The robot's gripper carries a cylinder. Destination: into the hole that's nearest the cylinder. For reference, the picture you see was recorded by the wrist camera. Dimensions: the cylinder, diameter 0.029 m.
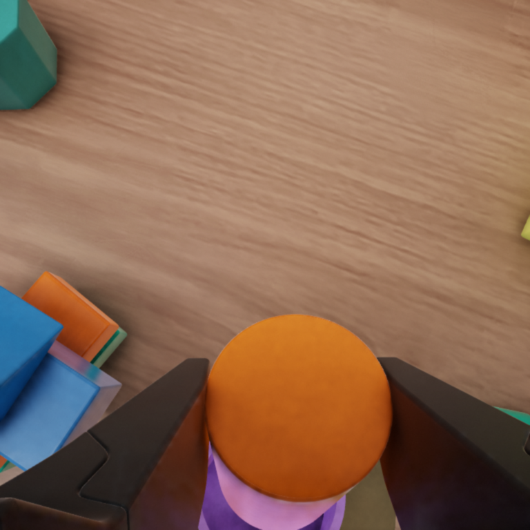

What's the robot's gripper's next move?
Tilt the cylinder's tail end 5.3° right and 2.9° up in the image, pivoting on its leading end. Shift the cylinder 4.5 mm down in the image. Then guide it straight in.
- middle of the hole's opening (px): (269, 490)
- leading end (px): (278, 466)
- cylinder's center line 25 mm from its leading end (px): (284, 446)
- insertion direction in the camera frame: [-0.13, 0.50, 0.86]
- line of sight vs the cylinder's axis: 9.7°
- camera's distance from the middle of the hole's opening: 15.8 cm
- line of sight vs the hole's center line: 12.6°
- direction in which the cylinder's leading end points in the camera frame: [-0.03, 0.46, 0.89]
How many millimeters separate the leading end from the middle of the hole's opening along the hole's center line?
Can't tell exactly from nearly end-on: roughly 0 to 15 mm. A side view would settle it.
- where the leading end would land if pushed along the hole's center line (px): (275, 471)
